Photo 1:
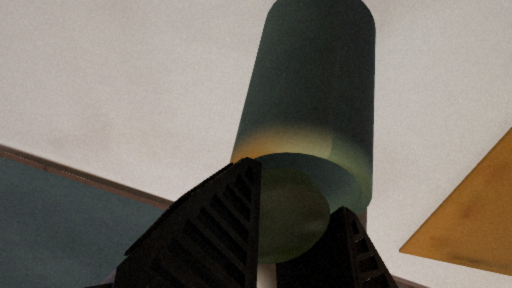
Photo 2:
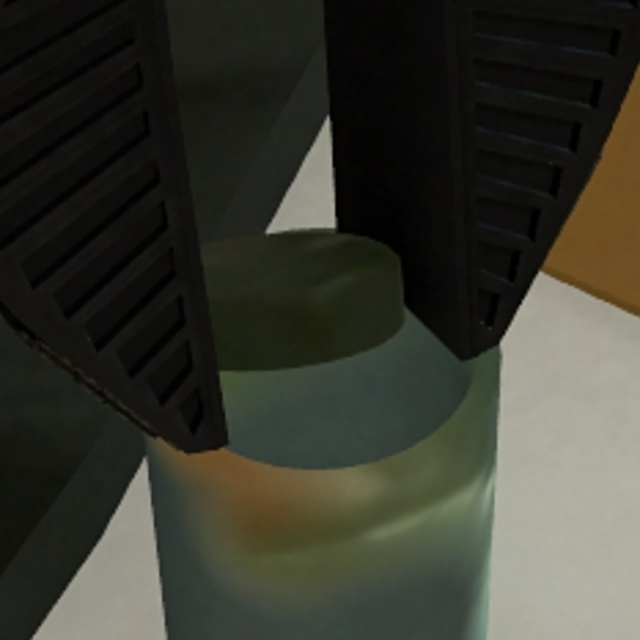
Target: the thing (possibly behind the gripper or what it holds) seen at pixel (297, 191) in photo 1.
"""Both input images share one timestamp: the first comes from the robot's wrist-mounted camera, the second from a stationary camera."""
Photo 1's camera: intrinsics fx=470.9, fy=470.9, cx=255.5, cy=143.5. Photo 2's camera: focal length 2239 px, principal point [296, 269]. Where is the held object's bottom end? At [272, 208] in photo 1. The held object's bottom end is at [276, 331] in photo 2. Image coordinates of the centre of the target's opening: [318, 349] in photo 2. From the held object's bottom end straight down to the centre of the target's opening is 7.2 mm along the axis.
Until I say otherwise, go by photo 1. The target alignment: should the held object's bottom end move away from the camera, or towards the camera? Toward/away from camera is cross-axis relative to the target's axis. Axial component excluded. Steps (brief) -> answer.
Photo 1: leading end at [272, 208], target at [297, 191]
Photo 2: leading end at [276, 331], target at [318, 349]
Let g be the gap along the axis, d the offset away from photo 1's camera, and s the offset to the right in photo 1
s ≈ -5.7 mm
In photo 1 it looks 5.2 mm out along the axis: 0.84 g + 0.54 d + 0.01 s = 5.2
In photo 2 it looks -4.2 mm across the axis (right is positive): 0.86 d + 0.51 s = -4.2
Solving: g = 7.2 mm, d = -1.5 mm
Answer: Away

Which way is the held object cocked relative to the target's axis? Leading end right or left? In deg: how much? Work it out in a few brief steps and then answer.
Leading end at [272, 208]
10 mm back along its center line: [283, 237]
If it were straight, that would be at [265, 244]
The difference has a component of 16.2 px right
At about 4.27 px/mm, that's 16.2 / 4.27 = 3.8 mm
Its tail end leans asin(3.8 / 10) = 22° that way, so its leading end points left
Answer: 22 degrees left

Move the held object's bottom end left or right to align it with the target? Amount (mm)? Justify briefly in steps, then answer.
Leading end at [272, 208], target at [297, 191]
Gap along the axis ≈ 7.2 mm
Pushed straight in, it lands at [276, 184]
Its miss has a component of 22.1 px left
Scale that way ≈ 3.86 px/mm
Offset = 22.1 / 3.86 = 5.7 mm
Answer: 5.7 mm right

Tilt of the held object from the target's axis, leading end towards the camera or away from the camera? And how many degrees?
18 degrees away
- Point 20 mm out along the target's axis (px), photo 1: [287, 262]
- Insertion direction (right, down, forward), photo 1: [0.17, -0.78, 0.61]
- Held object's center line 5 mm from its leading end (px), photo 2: [272, 283]
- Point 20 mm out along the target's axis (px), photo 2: [314, 207]
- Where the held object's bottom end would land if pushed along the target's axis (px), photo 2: [278, 380]
